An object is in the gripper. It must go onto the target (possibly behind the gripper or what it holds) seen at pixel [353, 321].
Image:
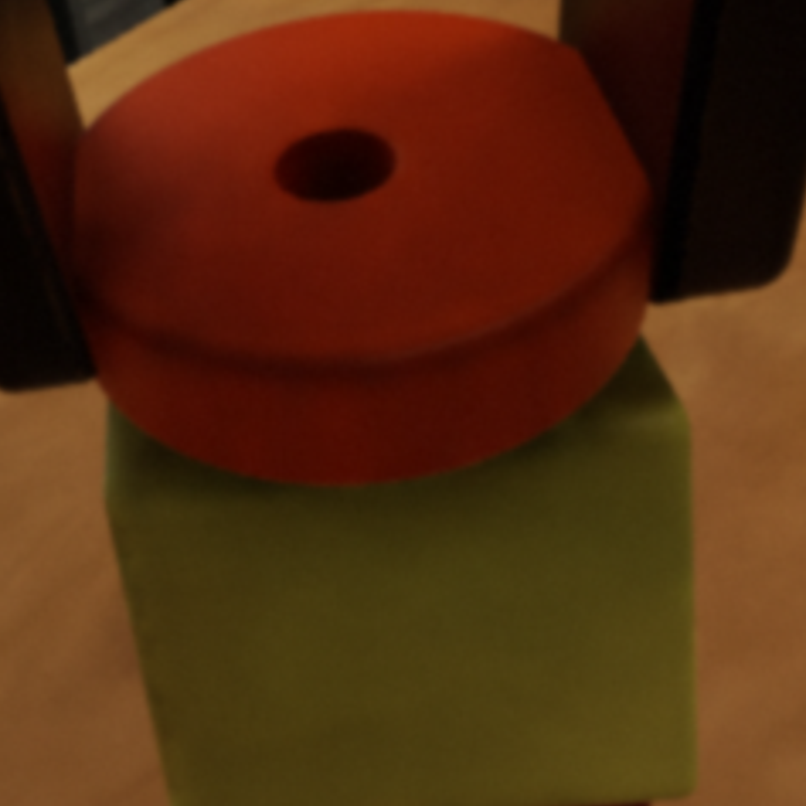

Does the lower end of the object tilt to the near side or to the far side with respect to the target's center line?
far side
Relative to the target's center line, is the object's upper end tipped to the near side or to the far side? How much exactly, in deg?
8° to the near side
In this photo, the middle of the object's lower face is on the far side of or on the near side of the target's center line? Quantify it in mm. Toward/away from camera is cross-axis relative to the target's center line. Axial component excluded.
0.3 mm to the far side
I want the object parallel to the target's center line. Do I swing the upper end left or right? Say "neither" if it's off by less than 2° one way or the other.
neither
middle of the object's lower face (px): (347,282)
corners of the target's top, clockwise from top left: (110,252), (560,180), (698,418), (98,493)
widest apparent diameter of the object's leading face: 570 px
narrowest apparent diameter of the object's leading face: 369 px
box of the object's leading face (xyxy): [81, 123, 649, 496]
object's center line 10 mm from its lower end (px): (333,159)
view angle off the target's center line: 55°
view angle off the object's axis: 49°
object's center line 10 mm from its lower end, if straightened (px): (331,148)
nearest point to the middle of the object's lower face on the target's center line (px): (349,283)
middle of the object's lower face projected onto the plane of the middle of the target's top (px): (351,319)
